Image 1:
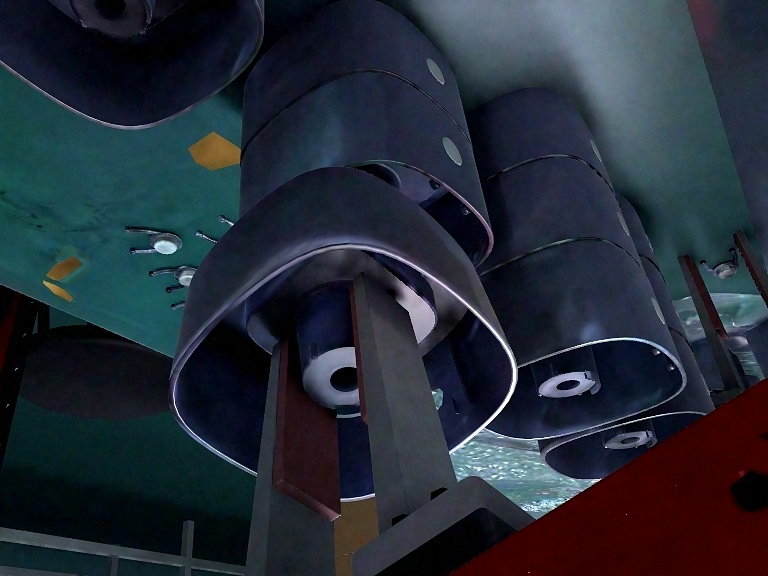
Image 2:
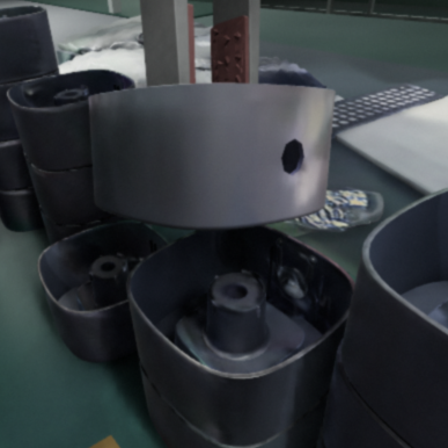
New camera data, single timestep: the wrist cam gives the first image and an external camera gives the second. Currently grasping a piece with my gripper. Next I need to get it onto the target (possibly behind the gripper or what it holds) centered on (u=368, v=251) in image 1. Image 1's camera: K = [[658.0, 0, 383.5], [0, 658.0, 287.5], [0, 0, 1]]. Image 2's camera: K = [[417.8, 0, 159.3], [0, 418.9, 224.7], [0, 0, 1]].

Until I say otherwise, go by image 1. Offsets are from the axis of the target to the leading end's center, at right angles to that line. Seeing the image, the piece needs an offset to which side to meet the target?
The right
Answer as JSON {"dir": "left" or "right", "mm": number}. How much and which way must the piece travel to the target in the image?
{"dir": "right", "mm": 11.7}
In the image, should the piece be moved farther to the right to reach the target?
Yes
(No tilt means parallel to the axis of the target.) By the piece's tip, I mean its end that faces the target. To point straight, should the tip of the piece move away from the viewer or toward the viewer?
toward
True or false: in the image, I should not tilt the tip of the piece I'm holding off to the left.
True
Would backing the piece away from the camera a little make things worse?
No
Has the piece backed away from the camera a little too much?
No
